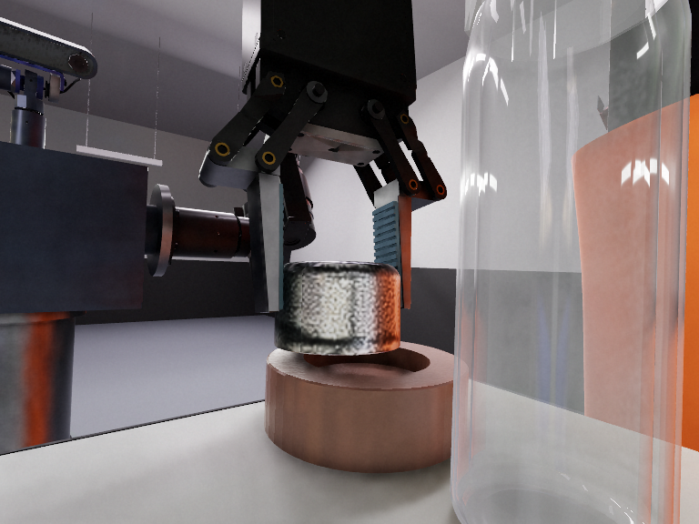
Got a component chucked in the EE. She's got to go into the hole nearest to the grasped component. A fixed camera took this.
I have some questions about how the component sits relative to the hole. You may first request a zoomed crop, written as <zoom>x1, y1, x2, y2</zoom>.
<zoom>210, 180, 520, 490</zoom>
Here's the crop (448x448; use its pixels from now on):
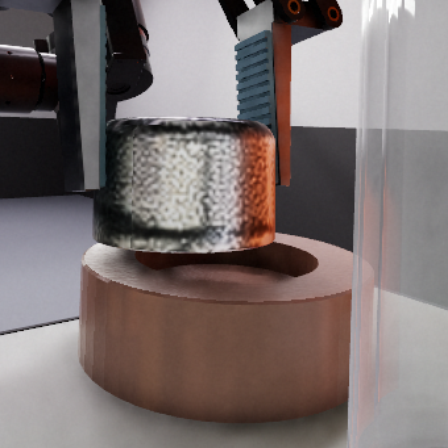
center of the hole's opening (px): (226, 255)
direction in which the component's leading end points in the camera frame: [-0.01, 1.00, -0.07]
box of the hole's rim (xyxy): [134, 235, 318, 282]
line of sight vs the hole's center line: 76°
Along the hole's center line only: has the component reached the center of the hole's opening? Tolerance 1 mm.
no
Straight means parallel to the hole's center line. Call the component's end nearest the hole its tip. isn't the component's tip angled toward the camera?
yes
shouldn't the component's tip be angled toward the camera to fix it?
no
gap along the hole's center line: 6.2 mm
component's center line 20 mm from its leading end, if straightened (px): (186, 180)
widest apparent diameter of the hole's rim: 184 px
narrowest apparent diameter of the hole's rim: 45 px
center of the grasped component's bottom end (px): (184, 236)
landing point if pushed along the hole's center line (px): (183, 254)
